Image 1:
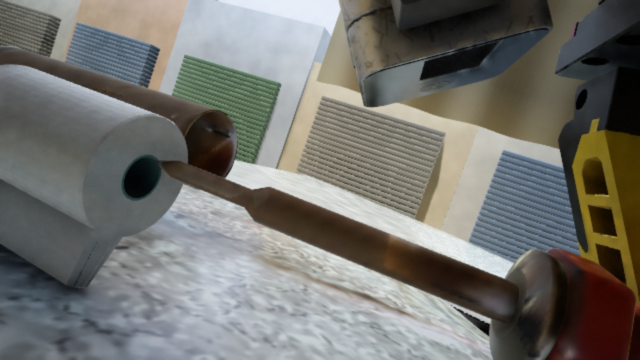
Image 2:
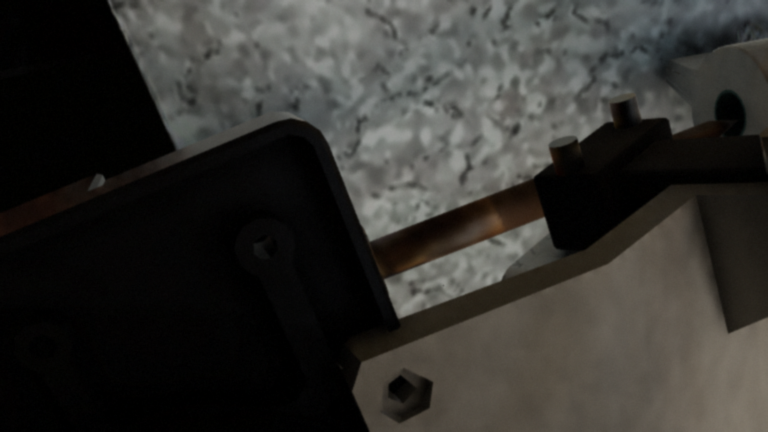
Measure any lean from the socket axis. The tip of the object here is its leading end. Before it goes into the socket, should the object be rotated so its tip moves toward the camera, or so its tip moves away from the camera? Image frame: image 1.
It should be rotated so its tip moves away from the camera.

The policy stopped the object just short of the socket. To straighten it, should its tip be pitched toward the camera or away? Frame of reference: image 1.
Its tip should be pitched away from the camera.

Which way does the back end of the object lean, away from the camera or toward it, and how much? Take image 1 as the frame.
Away from the camera, 10.4 degrees.

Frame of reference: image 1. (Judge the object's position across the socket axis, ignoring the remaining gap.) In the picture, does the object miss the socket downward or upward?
It misses upward in the picture.
